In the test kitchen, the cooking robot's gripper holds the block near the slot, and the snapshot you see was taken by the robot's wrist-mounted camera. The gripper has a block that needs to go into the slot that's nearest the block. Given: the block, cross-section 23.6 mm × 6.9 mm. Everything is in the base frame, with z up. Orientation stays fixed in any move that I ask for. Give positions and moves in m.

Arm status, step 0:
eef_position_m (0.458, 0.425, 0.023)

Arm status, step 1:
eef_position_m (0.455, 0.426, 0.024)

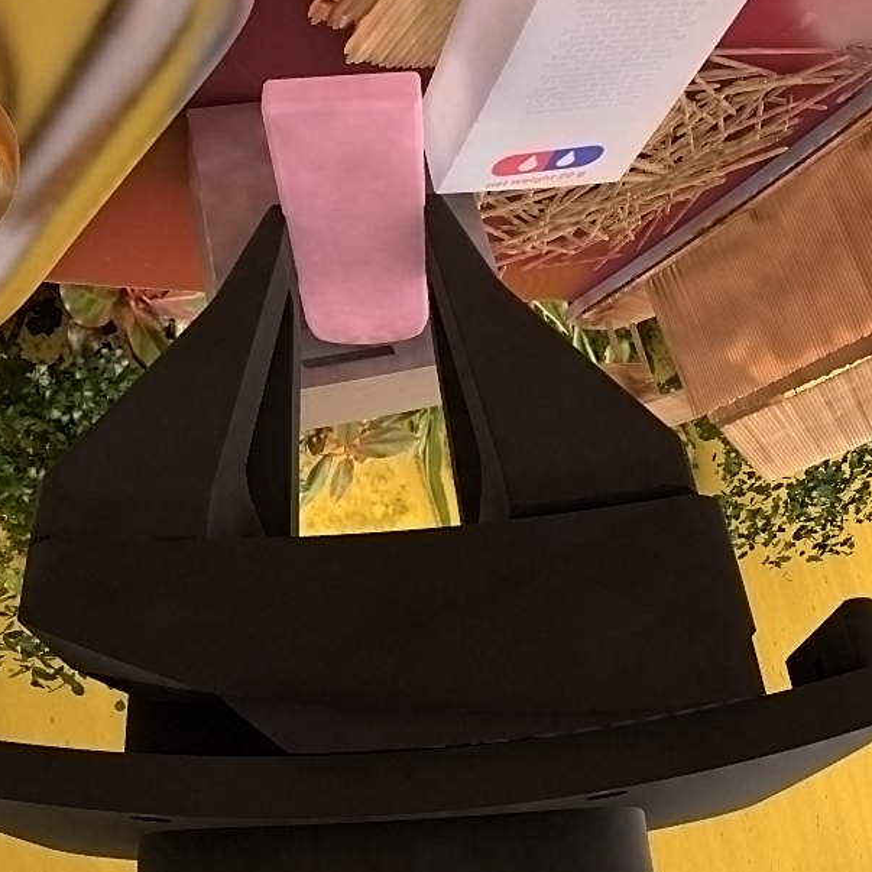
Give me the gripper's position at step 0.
(0.458, 0.425, 0.023)
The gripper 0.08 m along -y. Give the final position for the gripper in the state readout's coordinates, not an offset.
(0.455, 0.346, 0.024)
